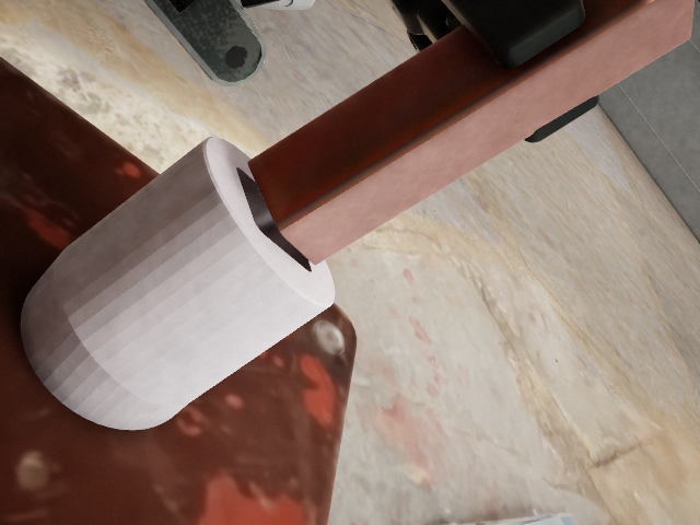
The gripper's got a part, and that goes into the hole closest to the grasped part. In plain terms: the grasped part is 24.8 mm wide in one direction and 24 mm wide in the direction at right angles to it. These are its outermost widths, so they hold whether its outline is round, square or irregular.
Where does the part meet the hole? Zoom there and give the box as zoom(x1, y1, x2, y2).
zoom(200, 0, 610, 410)
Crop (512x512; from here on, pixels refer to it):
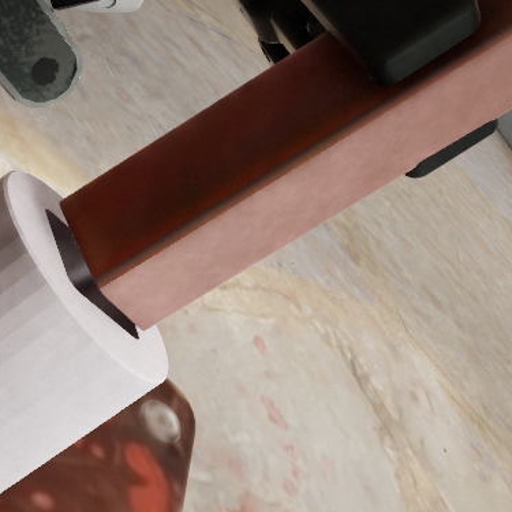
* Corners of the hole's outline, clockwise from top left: (42, 203), (111, 265), (142, 344), (70, 284)
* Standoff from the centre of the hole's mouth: 2.4 mm

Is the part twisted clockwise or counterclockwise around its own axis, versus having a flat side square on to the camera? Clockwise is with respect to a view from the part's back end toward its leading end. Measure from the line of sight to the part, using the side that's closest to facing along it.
Clockwise

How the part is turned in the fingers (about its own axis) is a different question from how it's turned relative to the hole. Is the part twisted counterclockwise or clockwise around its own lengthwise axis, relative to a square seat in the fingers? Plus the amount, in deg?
Counterclockwise, 8.3°

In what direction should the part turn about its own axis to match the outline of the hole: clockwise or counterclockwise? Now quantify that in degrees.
Clockwise, 12.9°

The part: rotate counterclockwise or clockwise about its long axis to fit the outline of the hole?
Clockwise

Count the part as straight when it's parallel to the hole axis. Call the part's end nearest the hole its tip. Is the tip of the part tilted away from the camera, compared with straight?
No

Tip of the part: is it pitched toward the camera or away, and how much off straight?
Toward, 4.0°
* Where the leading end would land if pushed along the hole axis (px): (93, 274)
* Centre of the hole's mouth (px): (92, 274)

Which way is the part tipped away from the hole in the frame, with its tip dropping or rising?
rising
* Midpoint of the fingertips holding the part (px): (445, 97)
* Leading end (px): (102, 268)
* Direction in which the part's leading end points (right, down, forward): [-0.85, 0.51, 0.13]
